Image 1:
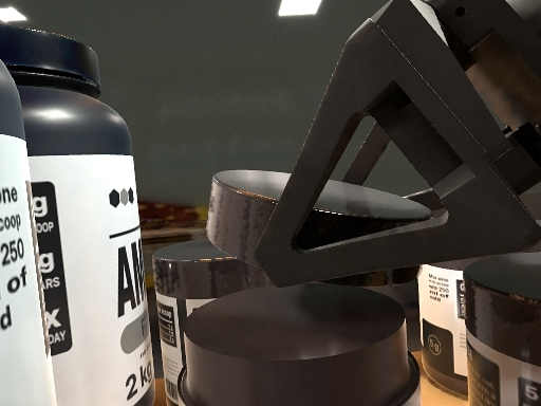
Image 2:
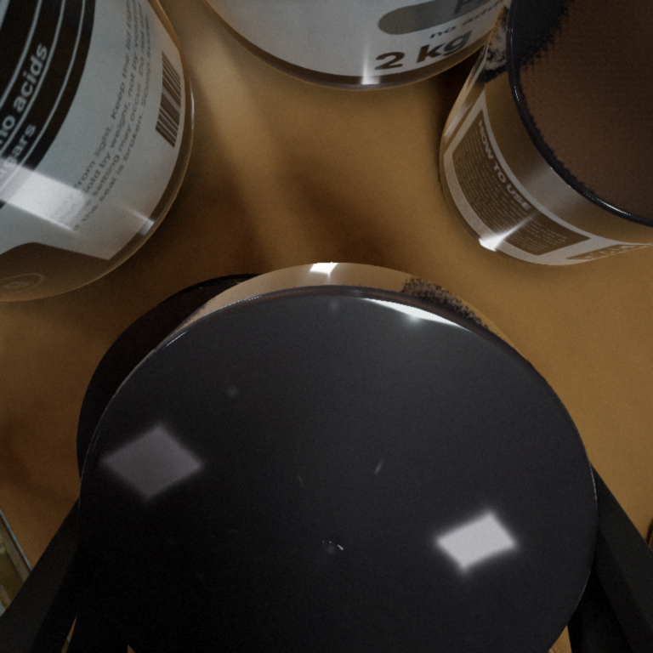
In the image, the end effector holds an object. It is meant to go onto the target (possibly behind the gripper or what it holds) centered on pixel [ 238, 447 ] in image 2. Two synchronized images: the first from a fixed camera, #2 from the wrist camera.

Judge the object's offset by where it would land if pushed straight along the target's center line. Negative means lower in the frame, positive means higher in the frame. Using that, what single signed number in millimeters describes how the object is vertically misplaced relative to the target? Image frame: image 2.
-1 mm
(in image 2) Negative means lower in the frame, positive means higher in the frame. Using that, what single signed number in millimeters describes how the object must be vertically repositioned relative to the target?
+1 mm
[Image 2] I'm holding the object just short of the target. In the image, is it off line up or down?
down
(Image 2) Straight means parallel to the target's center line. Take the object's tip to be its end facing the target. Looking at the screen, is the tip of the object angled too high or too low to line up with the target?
Too high
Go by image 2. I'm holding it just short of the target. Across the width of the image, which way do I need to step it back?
To the left.
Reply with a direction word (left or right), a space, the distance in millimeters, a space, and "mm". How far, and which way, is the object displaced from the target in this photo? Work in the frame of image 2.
right 25 mm
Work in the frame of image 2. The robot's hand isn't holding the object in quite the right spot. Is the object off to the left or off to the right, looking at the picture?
It's off to the right.
